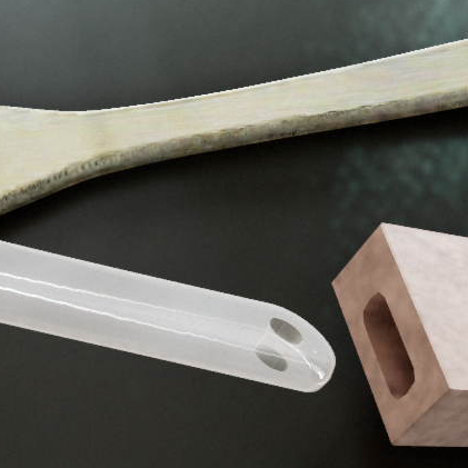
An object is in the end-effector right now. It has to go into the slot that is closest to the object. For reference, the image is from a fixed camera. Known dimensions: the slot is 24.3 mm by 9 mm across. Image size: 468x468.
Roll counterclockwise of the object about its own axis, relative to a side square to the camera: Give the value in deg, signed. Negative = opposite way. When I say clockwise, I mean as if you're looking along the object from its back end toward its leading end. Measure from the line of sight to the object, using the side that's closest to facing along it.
-33
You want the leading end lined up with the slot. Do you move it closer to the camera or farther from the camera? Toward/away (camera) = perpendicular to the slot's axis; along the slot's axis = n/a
farther
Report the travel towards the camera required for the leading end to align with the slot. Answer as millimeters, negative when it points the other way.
-2.9
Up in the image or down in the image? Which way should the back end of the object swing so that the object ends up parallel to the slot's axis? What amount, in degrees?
down, 6°
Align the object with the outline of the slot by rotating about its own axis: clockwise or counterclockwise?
clockwise
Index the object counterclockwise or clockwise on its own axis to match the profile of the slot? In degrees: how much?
clockwise, 16°
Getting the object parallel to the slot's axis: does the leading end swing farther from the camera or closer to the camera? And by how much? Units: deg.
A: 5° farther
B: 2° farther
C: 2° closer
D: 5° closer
D
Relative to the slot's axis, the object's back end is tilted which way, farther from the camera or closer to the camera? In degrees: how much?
closer, 5°
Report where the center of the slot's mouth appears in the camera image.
[387, 345]
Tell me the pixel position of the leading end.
[325, 354]
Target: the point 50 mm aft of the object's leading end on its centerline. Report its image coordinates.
[104, 308]
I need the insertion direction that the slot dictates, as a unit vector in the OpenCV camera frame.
[0.82, 0.12, 0.56]
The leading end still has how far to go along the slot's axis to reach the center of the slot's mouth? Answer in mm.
18.0 mm
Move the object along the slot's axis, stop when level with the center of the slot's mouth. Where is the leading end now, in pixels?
[395, 360]
